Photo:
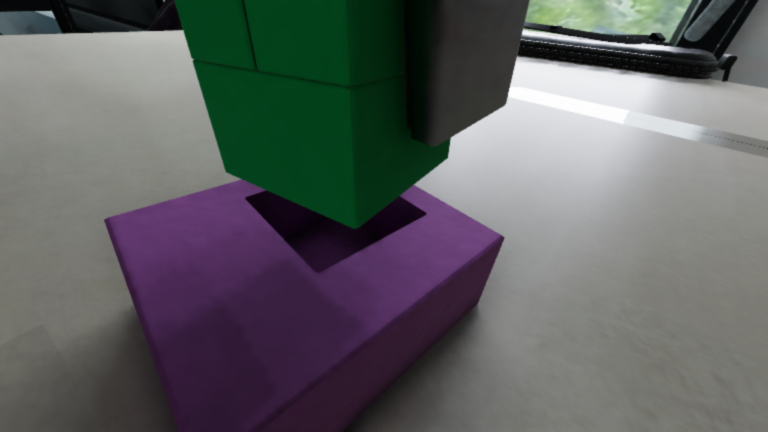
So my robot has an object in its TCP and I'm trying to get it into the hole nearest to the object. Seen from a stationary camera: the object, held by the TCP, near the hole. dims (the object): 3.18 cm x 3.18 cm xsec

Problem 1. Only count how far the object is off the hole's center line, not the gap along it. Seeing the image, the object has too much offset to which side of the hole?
The right
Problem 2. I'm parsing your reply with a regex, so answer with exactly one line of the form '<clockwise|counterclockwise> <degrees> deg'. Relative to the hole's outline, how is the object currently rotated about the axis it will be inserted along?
counterclockwise 13 deg
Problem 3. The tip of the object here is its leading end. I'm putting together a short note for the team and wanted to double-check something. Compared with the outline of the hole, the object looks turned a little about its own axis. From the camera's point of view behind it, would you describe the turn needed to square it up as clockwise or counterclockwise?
Clockwise
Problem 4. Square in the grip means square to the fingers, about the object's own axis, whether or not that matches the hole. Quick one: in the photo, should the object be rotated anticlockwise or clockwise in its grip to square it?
It should be rotated clockwise in its grip.
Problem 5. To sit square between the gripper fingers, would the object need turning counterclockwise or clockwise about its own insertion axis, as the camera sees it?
Clockwise
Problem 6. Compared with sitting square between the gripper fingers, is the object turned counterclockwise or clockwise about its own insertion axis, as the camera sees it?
Counterclockwise
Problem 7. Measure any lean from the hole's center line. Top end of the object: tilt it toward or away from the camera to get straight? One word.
toward
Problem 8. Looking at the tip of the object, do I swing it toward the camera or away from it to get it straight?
Away
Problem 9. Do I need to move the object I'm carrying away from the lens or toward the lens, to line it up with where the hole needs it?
I need to move it away from the lens.
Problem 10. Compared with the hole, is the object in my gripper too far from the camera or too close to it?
It's too close to the camera.
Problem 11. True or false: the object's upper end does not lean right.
true
